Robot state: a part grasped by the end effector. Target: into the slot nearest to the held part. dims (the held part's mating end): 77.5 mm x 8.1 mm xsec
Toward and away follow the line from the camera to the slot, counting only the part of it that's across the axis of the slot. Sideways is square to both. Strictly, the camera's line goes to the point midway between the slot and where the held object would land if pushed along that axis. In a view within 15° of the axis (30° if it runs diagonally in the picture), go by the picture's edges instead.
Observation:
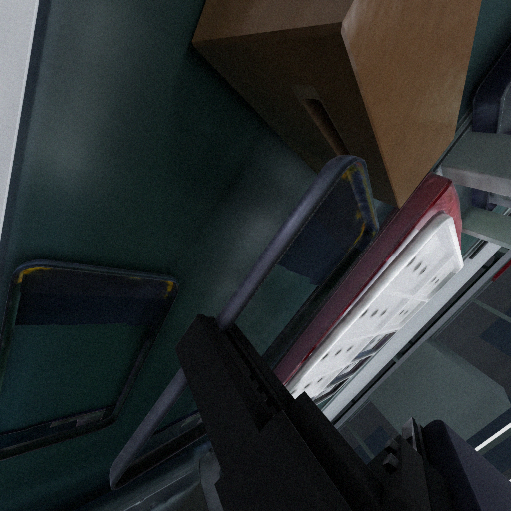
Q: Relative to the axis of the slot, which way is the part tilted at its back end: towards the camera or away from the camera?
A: Towards

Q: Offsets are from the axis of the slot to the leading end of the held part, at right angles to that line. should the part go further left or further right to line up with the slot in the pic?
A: further left

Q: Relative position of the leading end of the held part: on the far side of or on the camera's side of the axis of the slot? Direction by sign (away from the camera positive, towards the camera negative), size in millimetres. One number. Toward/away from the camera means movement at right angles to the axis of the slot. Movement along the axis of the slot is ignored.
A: -3

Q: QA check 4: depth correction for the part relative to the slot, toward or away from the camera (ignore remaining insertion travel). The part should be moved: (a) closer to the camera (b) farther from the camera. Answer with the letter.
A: b

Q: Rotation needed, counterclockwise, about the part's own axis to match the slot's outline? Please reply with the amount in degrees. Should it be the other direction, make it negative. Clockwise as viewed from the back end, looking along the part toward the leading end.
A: 0.1

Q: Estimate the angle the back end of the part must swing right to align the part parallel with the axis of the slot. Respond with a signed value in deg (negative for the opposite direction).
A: 3.3

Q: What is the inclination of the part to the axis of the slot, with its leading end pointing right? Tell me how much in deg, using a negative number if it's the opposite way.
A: 3.3

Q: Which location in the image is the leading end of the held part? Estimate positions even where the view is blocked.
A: (367,199)

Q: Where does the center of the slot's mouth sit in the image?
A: (345,157)

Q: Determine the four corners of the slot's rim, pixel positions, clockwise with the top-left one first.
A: (298,97), (319,99), (371,190), (357,185)

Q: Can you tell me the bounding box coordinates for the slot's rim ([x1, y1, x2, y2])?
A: [298, 97, 371, 190]

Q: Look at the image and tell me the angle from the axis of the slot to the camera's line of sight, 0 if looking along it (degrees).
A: 73.9 degrees

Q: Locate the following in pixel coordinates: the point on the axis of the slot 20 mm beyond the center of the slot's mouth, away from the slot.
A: (320,196)

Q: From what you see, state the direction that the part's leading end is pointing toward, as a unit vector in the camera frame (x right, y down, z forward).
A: [0.57, -0.81, -0.17]

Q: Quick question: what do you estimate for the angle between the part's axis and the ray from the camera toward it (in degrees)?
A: 71.9 degrees

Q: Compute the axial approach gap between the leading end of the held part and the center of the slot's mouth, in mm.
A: 12 mm

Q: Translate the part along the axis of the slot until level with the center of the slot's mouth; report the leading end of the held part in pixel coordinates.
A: (384,174)

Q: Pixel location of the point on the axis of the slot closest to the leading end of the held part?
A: (330,181)

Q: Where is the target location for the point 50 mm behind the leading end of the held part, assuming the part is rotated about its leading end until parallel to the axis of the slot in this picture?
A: (305,287)
